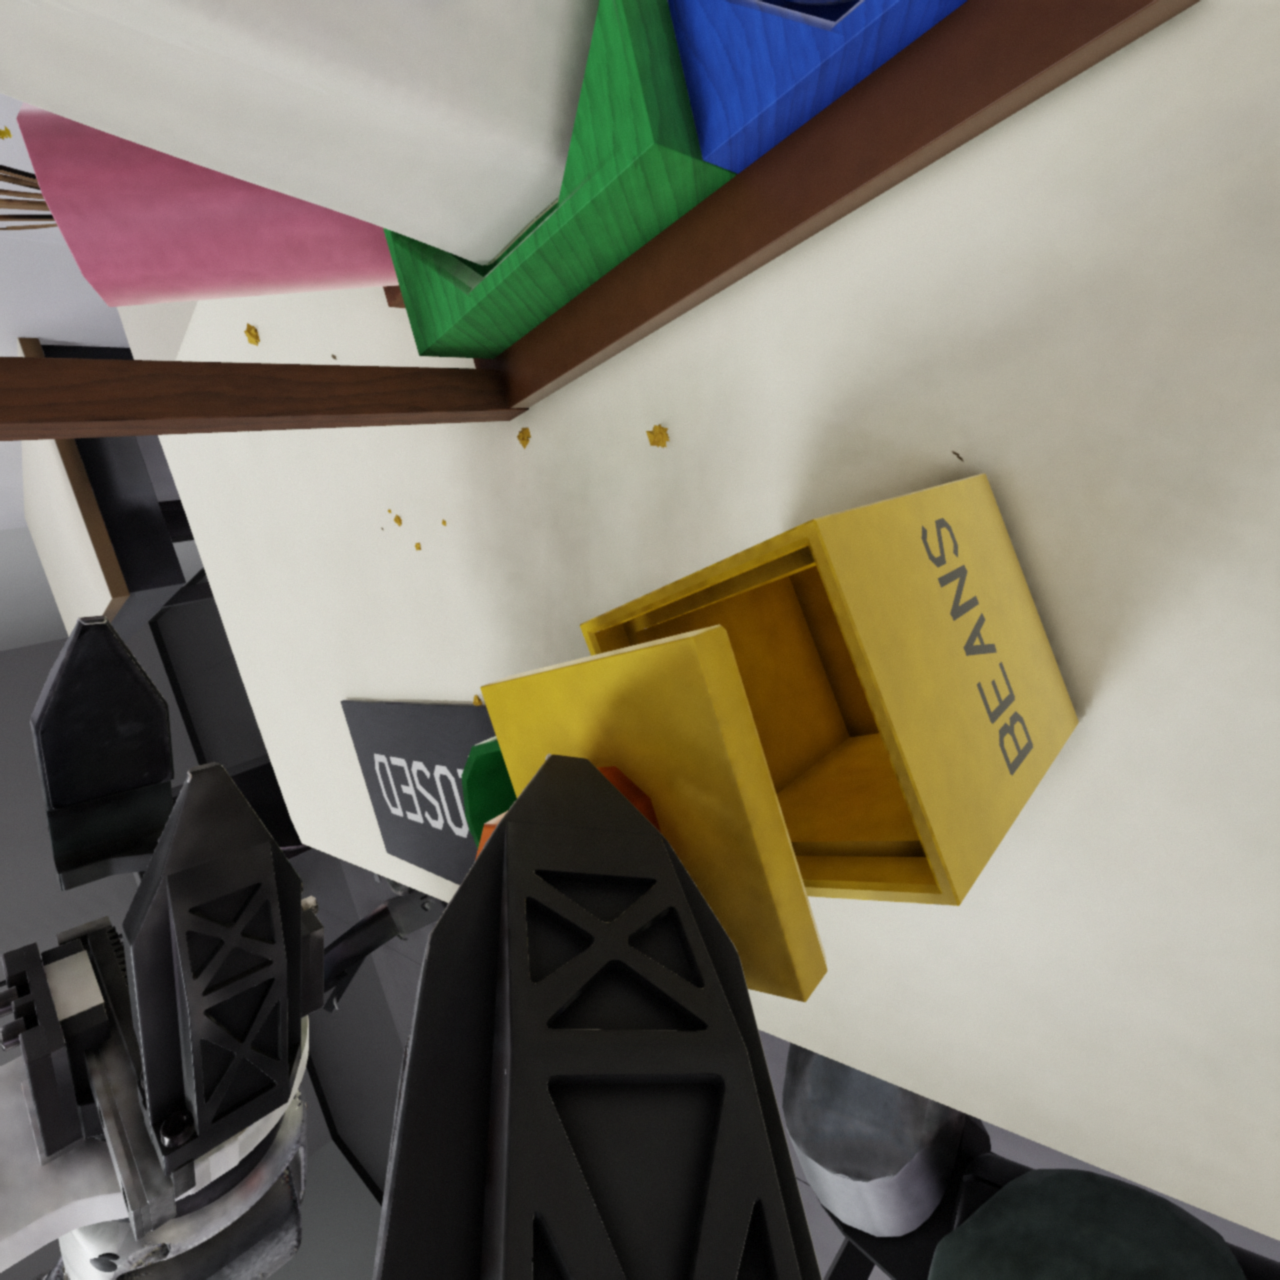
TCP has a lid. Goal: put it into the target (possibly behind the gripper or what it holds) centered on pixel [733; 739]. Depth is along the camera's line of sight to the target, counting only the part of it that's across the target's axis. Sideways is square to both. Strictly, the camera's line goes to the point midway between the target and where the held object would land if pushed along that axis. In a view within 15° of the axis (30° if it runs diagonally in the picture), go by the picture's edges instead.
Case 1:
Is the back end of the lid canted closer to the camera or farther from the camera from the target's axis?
Closer
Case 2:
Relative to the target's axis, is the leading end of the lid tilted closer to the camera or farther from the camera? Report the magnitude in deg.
Farther, 3.3 degrees
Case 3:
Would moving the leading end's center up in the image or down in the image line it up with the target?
Up
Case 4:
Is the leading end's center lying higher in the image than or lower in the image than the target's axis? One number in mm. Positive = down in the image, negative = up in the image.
0.9
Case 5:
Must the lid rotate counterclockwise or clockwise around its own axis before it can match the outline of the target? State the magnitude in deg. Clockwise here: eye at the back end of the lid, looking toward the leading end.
Counterclockwise, 4.7 degrees
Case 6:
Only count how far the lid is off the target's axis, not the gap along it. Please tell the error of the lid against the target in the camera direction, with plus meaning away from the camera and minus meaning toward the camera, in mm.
+8.0 mm
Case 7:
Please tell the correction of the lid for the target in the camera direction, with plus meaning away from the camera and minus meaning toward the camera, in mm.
-8.0 mm
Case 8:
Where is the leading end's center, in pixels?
(652, 796)
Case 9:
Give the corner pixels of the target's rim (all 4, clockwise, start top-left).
(588, 632), (806, 539), (938, 891), (682, 879)
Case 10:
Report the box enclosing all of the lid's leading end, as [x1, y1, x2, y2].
[518, 622, 832, 961]
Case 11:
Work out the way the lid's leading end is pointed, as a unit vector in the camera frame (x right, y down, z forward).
[0.65, -0.25, 0.72]
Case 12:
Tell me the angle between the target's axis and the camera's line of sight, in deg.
43.8 degrees
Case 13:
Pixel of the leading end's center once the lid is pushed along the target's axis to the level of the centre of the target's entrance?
(706, 762)
